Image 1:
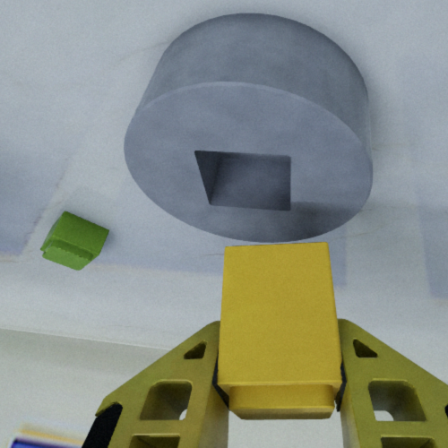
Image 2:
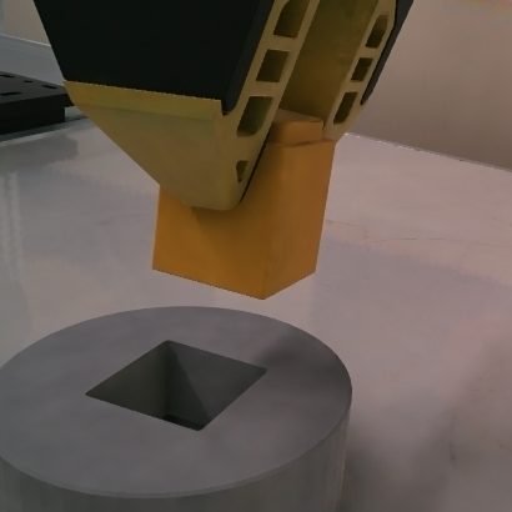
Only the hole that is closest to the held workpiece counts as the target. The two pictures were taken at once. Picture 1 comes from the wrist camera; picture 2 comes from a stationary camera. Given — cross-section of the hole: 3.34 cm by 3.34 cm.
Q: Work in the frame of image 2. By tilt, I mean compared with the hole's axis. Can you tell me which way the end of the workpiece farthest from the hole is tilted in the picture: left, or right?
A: Right

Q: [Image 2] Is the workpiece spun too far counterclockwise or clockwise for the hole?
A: Counterclockwise

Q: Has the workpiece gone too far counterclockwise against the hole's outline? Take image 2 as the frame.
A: Yes

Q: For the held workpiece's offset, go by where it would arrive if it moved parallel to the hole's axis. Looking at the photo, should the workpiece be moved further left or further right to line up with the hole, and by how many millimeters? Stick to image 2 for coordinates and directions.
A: Further left, 13.6 mm

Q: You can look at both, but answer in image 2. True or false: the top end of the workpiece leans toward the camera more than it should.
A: False

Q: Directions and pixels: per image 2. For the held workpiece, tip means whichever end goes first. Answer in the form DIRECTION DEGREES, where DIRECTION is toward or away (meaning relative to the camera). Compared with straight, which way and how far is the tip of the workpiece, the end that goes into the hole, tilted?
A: toward 6

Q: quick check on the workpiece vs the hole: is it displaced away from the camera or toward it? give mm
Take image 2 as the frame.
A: away from the camera, 9.0 mm
